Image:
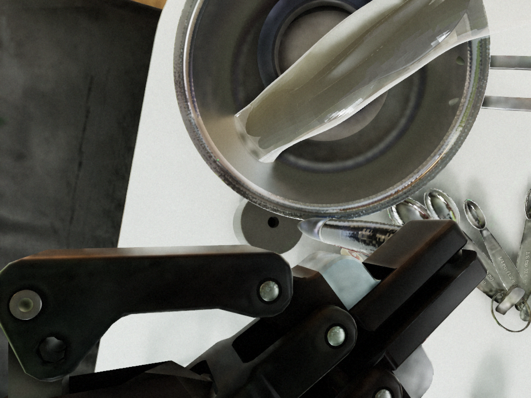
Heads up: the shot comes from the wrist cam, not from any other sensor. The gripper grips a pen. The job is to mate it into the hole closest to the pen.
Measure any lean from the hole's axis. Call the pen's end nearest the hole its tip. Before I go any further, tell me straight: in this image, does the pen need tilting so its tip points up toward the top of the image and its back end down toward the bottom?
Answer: No
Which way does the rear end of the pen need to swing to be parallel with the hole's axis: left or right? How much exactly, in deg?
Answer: 2° right
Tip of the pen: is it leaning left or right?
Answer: Right.
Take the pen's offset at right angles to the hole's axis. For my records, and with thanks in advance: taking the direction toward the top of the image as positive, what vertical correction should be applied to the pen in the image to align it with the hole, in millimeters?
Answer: +4.3 mm
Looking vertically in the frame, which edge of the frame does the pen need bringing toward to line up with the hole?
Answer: The top edge
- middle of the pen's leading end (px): (299, 225)
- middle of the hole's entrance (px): (273, 222)
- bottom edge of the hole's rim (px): (273, 227)
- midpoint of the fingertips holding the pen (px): (448, 243)
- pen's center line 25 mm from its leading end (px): (313, 227)
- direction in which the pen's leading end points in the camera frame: [-0.21, 0.01, 0.98]
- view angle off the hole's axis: 15°
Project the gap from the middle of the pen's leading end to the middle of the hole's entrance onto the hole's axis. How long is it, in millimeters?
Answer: Unclear from this far: roughly 49 to 83 mm. A closer look would help.
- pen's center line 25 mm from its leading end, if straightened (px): (314, 224)
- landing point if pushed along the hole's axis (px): (267, 227)
